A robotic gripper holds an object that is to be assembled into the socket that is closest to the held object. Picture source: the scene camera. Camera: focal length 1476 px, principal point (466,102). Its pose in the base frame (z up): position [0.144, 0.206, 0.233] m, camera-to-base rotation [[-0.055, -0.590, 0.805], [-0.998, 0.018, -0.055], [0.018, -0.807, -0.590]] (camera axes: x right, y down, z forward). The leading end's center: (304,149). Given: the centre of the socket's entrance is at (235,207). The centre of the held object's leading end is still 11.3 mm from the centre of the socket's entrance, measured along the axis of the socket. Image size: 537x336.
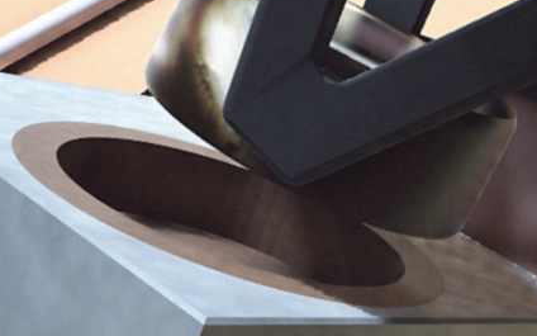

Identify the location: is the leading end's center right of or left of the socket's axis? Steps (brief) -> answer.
Leading end at (304,149), socket at (235,207)
Gap along the axis ≈ 11.3 mm
Pushed straight in, it lands at (279,217)
Its miss has a component of 44.6 px right
Scale that way ≈ 6.62 px/mm
Offset = 44.6 / 6.62 = 6.7 mm
Answer: Right

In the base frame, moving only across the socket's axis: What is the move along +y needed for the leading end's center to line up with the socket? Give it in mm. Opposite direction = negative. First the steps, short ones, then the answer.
Move right ≈ -6.7 mm, along [-0.17, -0.93, -0.33]
Move farther from the camera ≈ -3.8 mm, along [0.89, 0.00, -0.46]
y: -6.7 × -0.93 + -3.8 × 0.0 = 6.2 mm
Answer: +6.2

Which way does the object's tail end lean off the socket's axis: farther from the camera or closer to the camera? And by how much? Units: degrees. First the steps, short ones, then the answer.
Leading end at (304,149)
20 mm back along its center line: (364,33)
If it were straight, that would be at (350,27)
The difference has a component of 0.5 px closer to the camera
At about 0.74 px/mm, that's 0.5 / 0.74 = 0.7 mm
Its tail end leans asin(0.7 / 20) = 2° that way, so its leading end points farther from the camera
Answer: Closer, 2°

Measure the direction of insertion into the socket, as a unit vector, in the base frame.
[-0.42, 0.37, -0.83]

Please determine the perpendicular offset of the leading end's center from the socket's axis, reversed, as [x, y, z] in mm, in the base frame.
[-2.2, 6.3, 3.9]

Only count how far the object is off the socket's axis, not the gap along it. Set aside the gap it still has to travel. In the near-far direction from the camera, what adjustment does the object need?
Move it nearer the camera.

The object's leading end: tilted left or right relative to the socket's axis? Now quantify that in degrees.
Left, 7°
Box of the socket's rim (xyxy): [57, 137, 404, 287]
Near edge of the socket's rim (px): (214,254)
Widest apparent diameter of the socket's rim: 368 px
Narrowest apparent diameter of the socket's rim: 91 px
